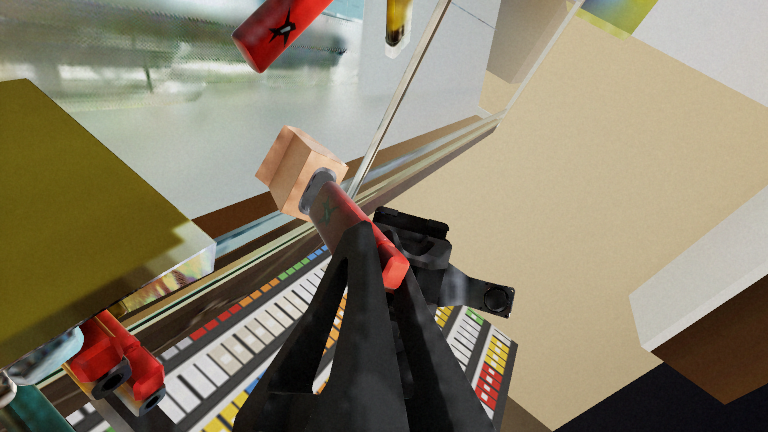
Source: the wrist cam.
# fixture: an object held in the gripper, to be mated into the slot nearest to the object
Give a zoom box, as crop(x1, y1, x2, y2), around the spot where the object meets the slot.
crop(270, 130, 370, 230)
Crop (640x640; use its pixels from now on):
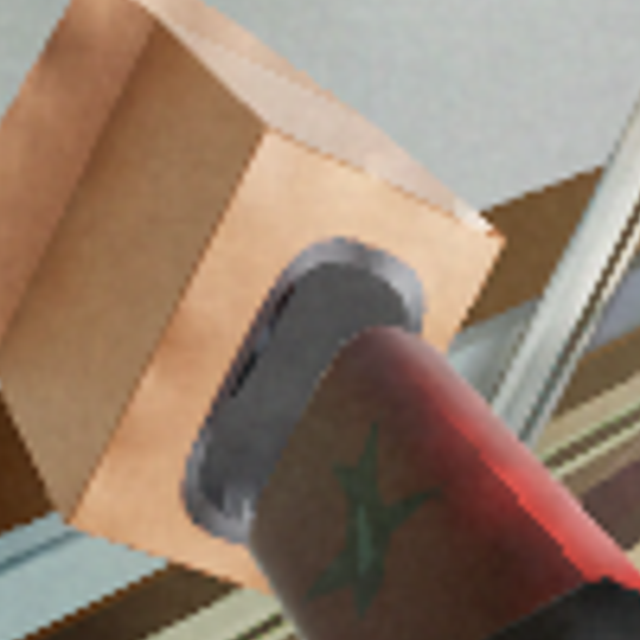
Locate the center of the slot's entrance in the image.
(304,398)
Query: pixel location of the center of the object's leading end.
(339,448)
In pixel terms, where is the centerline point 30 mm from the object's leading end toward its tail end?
(456,608)
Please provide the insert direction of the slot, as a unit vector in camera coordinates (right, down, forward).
[-0.43, -0.41, 0.80]
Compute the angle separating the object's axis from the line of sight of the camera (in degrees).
28 deg
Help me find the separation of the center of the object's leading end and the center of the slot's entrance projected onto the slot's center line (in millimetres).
20.5 mm
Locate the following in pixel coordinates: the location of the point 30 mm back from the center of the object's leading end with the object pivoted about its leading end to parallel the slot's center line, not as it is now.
(460,605)
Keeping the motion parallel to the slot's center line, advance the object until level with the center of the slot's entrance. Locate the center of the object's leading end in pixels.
(274,362)
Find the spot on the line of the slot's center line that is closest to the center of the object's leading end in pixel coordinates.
(371,485)
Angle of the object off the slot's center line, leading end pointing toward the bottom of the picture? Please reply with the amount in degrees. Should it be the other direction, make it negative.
0
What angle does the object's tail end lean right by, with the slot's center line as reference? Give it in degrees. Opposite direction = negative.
-1
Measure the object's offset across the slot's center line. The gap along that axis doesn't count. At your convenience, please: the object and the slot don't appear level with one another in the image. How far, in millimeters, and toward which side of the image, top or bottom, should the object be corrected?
Toward the bottom, 3.9 mm
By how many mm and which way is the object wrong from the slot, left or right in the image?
2.4 mm left
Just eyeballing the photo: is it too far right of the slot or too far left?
It's too far left.
